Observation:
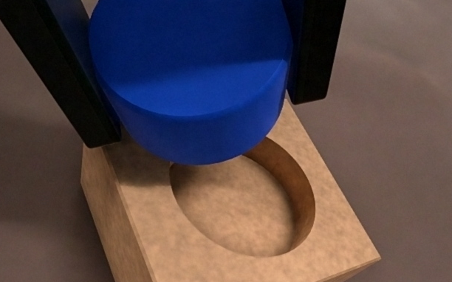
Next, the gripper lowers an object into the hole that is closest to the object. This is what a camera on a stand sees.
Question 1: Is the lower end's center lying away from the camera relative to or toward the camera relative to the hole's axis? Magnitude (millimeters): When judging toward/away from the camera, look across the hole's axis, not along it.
away, 8 mm

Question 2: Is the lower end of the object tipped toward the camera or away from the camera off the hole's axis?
away

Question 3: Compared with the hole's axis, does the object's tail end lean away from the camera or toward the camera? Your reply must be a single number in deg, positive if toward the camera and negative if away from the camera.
23

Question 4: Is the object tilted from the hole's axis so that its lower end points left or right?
right
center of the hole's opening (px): (247, 185)
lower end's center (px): (200, 87)
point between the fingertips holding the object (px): (201, 91)
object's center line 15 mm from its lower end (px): (190, 35)
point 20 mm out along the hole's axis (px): (286, 129)
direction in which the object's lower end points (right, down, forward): [0.02, 0.25, 0.97]
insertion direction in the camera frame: [-0.38, 0.46, 0.80]
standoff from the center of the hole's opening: 12 mm
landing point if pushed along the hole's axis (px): (185, 124)
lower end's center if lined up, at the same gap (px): (269, 154)
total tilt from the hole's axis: 28°
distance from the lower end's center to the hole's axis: 22 mm
